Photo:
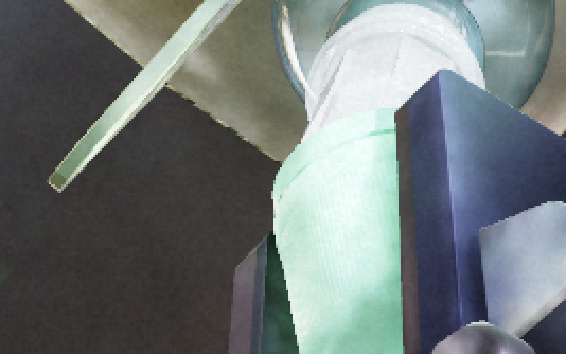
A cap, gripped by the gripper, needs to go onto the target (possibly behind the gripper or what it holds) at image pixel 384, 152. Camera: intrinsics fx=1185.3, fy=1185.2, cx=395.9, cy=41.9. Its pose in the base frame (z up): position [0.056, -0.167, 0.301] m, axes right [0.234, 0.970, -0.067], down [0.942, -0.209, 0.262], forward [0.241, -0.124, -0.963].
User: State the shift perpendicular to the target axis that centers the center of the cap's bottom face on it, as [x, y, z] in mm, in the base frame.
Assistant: [-0.3, 0.1, 0.0]
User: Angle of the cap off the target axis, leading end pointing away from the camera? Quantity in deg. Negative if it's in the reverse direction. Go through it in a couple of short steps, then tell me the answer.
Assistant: Leading end at [378, 180]
10 mm back along its center line: [396, 248]
If it were straight, that would be at [370, 214]
The difference has a component of 33.4 px away from the camera
At about 8.38 px/mm, that's 33.4 / 8.38 = 4.0 mm
Its tail end leans asin(4.0 / 10) = 24° that way, so its leading end points toward the camera
Answer: -24
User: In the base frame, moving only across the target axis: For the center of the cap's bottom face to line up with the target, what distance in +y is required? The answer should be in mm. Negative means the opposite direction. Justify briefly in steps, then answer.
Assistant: Move right ≈ 0.0 mm, along [0.43, 0.90, 0.00]
Move away from the camera ≈ -0.3 mm, along [0.90, -0.43, 0.00]
y: 0.0 × 0.9 + -0.3 × -0.43 = 0.1 mm
Answer: 0.1
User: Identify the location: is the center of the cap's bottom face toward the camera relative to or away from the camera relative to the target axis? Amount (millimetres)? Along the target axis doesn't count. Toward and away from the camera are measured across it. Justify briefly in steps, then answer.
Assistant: Leading end at [378, 180], target at [384, 152]
Gap along the axis ≈ 8.3 mm
Pushed straight on, it lands at [383, 155]
Its miss has a component of 2.6 px away from the camera
Scale that way ≈ 7.59 px/mm
Offset = 2.6 / 7.59 = 0.3 mm
Answer: away, 0.3 mm
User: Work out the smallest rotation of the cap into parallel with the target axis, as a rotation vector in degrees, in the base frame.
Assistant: [9, -31, 0]
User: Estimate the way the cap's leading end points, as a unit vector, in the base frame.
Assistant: [-0.51, -0.16, -0.84]
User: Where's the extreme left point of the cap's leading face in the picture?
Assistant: [272, 187]
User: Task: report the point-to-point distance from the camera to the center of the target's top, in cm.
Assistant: 14.7 cm
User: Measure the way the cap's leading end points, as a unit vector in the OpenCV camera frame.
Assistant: [-0.21, -0.67, 0.71]
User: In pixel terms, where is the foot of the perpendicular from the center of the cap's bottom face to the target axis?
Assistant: [378, 177]
